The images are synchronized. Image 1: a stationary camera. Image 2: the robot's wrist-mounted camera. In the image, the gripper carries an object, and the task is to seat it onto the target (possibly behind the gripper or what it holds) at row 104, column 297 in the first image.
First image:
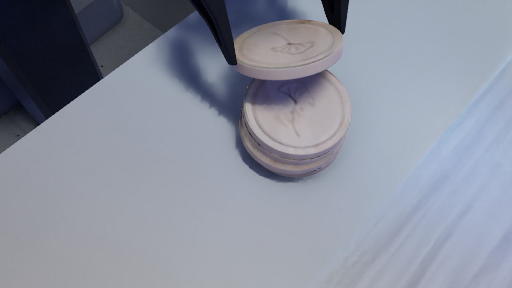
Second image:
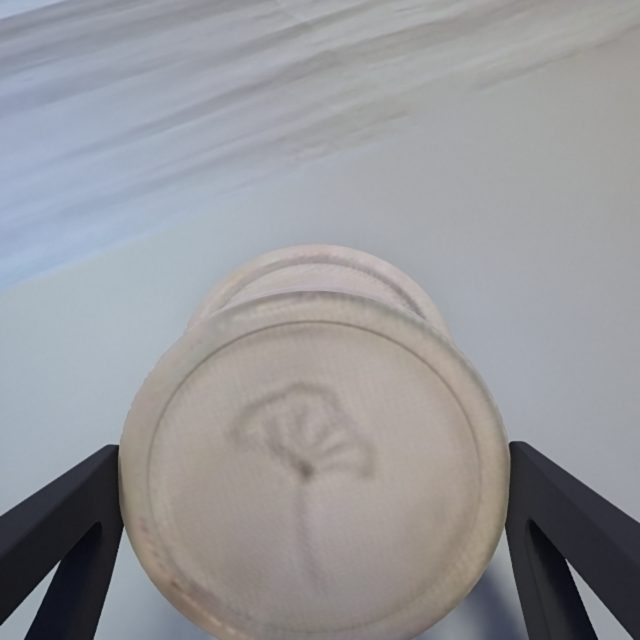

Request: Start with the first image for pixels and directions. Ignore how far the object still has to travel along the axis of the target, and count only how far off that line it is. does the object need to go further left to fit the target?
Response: no

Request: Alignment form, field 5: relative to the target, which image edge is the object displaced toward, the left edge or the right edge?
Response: Left edge

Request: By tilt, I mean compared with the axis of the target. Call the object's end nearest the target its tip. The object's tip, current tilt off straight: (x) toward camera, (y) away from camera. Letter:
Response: x

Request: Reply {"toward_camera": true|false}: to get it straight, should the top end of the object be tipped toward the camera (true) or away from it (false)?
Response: {"toward_camera": true}

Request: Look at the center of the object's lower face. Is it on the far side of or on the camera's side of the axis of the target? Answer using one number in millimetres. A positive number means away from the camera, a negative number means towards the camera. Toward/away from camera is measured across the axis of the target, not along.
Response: 25

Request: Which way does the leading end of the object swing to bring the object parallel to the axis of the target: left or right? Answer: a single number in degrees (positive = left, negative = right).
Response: 15

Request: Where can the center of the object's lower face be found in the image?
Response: [286, 53]

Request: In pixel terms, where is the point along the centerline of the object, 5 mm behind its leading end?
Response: [286, 46]

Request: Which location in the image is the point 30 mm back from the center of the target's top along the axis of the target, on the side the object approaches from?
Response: [303, 82]

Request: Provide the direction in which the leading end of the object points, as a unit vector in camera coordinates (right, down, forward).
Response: [0.13, 0.80, 0.59]

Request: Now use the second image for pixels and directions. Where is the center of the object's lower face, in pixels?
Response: [314, 469]

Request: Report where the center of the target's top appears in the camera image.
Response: [317, 368]

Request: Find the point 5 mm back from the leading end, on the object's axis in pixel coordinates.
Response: [314, 479]

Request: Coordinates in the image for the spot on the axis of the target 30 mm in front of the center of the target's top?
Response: [319, 330]

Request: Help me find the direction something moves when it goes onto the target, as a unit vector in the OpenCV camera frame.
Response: [-0.01, 0.37, 0.93]

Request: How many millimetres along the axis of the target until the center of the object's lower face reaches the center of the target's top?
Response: 24 mm

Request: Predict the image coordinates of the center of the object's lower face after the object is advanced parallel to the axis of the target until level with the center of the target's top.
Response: [314, 479]

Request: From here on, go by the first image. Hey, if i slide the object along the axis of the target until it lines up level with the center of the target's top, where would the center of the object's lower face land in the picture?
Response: [283, 72]

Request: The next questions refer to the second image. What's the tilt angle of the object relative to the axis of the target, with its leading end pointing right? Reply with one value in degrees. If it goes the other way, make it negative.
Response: 1
